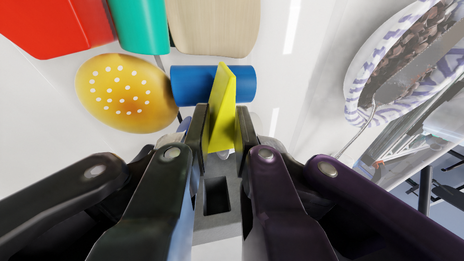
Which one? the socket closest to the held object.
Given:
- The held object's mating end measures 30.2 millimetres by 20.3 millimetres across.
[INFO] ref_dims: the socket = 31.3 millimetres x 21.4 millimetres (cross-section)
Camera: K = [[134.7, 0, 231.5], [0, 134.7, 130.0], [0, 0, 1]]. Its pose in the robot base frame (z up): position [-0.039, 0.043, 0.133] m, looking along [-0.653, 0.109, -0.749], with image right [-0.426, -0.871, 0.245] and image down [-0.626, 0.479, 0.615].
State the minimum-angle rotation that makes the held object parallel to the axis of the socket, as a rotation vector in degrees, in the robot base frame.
[0, 0, -2]
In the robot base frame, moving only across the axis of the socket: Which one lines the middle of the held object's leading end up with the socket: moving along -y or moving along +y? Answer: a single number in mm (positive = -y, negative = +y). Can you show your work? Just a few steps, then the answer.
Move right ≈ -5.0 mm, along [-0.45, -0.89, 0.07]
Move to the far side ≈ -18.3 mm, along [-0.03, -0.07, -1.00]
y: -5.0 × -0.89 + -18.3 × -0.07 = 5.7 mm
Answer: -5.7
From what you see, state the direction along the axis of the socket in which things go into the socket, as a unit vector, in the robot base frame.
[-0.89, 0.45, 0.00]
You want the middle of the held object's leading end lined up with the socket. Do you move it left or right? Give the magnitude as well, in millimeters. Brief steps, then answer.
Leading end at (216, 136), socket at (215, 193)
Gap along the axis ≈ 48.2 mm
Pushed straight in, it lands at (219, 174)
Its miss has a component of 5.6 px right
Scale that way ≈ 1.11 px/mm
Offset = 5.6 / 1.11 = 5.0 mm
Answer: 5.0 mm left
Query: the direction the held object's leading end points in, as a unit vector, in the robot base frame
[-0.90, 0.43, 0.00]
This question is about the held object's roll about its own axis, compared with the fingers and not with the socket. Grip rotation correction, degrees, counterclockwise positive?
-11°
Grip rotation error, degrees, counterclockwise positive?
+11°
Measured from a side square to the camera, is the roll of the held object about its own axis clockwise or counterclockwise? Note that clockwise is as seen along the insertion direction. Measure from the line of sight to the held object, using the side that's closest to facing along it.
Counterclockwise
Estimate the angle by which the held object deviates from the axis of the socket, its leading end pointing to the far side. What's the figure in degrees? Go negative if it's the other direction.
0
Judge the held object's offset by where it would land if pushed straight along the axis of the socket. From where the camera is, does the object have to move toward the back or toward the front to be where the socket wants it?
front
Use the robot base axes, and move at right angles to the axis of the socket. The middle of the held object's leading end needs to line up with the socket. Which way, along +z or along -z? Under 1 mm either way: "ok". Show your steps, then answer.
Move right ≈ -5.0 mm, along [-0.45, -0.89, 0.07]
Move to the far side ≈ -18.3 mm, along [-0.03, -0.07, -1.00]
z: -5.0 × 0.07 + -18.3 × -1.0 = 18.0 mm
Answer: +z
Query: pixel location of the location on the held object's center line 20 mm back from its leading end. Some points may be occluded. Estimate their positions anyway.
(213, 113)
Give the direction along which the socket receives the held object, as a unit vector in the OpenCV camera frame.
[-0.01, 0.78, 0.63]
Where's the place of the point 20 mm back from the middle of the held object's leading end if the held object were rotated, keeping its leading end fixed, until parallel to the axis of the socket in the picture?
(214, 113)
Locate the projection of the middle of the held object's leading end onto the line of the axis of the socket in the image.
(211, 156)
